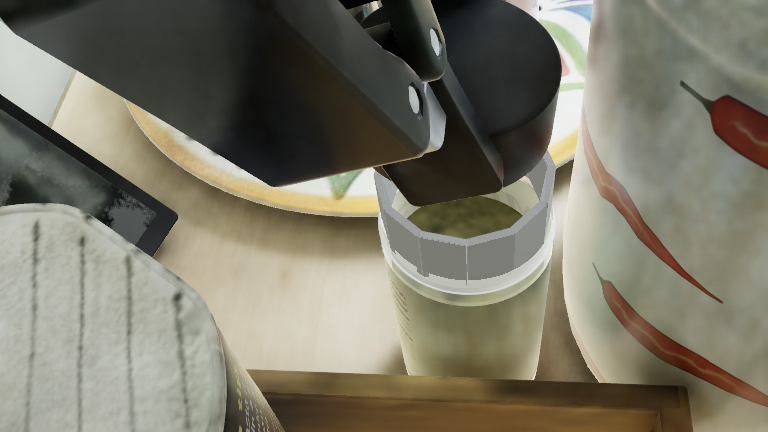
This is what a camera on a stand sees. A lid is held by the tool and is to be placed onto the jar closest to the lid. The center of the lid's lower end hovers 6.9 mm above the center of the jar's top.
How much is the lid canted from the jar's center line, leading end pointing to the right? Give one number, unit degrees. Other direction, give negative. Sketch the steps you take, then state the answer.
Leading end at (449, 117)
20 mm back along its center line: (451, 56)
If it were straight, that would be at (445, 57)
The difference has a component of 6.4 px to the right
At about 4.47 px/mm, that's 6.4 / 4.47 = 1.4 mm
Its upper end leans asin(1.4 / 20) = 4° that way, so its leading end points to the left
Answer: -4
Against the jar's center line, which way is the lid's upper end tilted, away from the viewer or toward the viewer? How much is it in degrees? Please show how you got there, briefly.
Leading end at (449, 117)
20 mm back along its center line: (451, 56)
If it were straight, that would be at (445, 57)
The difference has a component of 0.9 px away from the viewer
At about 3.12 px/mm, that's 0.9 / 3.12 = 0.3 mm
Its upper end leans asin(0.3 / 20) = 1° that way, so its leading end points toward the viewer
Answer: Away, 1 deg
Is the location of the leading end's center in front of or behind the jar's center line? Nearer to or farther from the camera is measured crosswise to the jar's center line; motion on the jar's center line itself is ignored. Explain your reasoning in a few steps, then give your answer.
Leading end at (449, 117), jar at (463, 169)
Gap along the axis ≈ 6.9 mm
Pushed straight on, it lands at (450, 136)
Its miss has a component of 34.1 px away from the viewer
Scale that way ≈ 3.11 px/mm
Offset = 34.1 / 3.11 = 11.0 mm
Answer: Behind
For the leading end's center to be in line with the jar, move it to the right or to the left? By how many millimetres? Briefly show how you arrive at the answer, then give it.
Leading end at (449, 117), jar at (463, 169)
Gap along the axis ≈ 6.9 mm
Pushed straight on, it lands at (450, 136)
Its miss has a component of 11.3 px to the left
Scale that way ≈ 4.05 px/mm
Offset = 11.3 / 4.05 = 2.8 mm
Answer: Right, 2.8 mm
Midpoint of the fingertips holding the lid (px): (467, 102)
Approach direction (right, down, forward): [0.11, 0.57, 0.81]
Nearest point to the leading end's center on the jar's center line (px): (463, 151)
